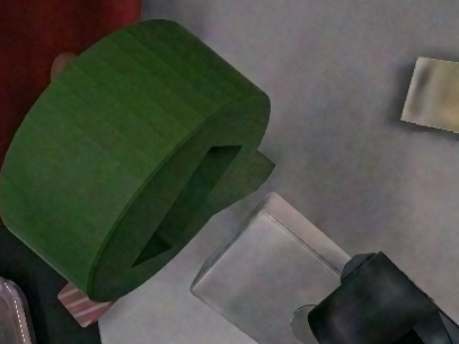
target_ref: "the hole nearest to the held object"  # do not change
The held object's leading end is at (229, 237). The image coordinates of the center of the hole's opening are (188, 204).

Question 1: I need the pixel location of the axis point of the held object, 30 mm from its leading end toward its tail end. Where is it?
(295, 292)

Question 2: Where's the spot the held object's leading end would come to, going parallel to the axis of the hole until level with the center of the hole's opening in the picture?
(198, 212)

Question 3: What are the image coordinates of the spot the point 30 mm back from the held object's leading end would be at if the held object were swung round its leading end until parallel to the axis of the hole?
(297, 295)

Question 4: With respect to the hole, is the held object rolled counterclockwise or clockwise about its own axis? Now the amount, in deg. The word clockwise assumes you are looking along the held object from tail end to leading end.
Counterclockwise, 1.3 degrees

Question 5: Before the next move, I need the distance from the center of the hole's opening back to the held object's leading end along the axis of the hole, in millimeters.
13.4 mm

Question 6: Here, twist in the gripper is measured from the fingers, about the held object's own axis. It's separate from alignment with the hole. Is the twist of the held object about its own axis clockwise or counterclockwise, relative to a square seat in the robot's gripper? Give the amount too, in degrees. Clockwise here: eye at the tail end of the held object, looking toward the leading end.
Counterclockwise, 0.7 degrees

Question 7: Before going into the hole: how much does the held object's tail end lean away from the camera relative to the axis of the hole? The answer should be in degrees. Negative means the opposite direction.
13.3

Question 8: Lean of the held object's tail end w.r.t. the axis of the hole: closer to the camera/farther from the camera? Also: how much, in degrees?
Farther, 13.3 degrees

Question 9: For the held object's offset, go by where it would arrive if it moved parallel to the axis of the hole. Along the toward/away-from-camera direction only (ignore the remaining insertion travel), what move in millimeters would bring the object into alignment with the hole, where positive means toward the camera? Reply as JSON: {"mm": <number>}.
{"mm": 16.3}

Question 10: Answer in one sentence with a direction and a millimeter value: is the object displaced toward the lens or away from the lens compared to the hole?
It is displaced 16.3 mm away from the lens.

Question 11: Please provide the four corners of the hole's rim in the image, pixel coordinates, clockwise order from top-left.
(210, 146), (243, 144), (172, 247), (130, 268)
